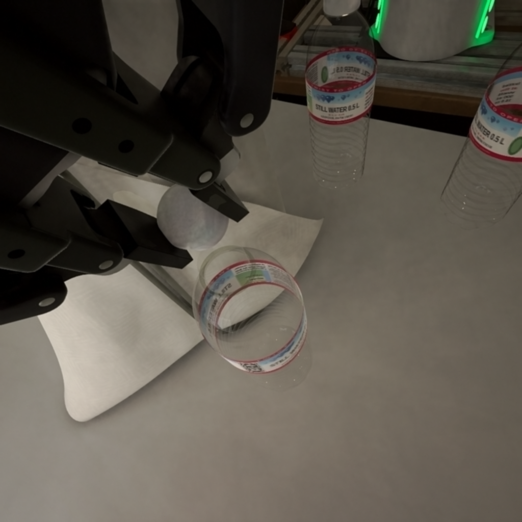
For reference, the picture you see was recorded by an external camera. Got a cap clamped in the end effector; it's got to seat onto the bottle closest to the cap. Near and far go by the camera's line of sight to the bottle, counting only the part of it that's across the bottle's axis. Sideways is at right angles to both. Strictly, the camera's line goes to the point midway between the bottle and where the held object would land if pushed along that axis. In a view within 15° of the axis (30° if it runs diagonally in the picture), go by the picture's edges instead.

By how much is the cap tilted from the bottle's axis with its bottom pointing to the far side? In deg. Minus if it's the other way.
24
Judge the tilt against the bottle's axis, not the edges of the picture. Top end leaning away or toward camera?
toward
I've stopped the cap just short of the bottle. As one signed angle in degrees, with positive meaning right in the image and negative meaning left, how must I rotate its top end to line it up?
17°
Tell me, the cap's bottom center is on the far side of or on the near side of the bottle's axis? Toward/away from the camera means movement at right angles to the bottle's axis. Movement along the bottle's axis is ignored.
Far side
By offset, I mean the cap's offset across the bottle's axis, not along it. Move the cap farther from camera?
No
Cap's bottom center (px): (198, 218)
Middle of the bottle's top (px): (220, 259)
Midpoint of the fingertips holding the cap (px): (202, 223)
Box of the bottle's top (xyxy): [197, 238, 244, 281]
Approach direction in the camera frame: [0.19, 0.49, 0.85]
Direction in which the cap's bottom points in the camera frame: [0.23, 0.00, 0.97]
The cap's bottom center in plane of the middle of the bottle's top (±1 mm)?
No
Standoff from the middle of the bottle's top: 13.8 mm
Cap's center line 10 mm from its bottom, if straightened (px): (189, 203)
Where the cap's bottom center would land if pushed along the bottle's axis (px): (208, 236)
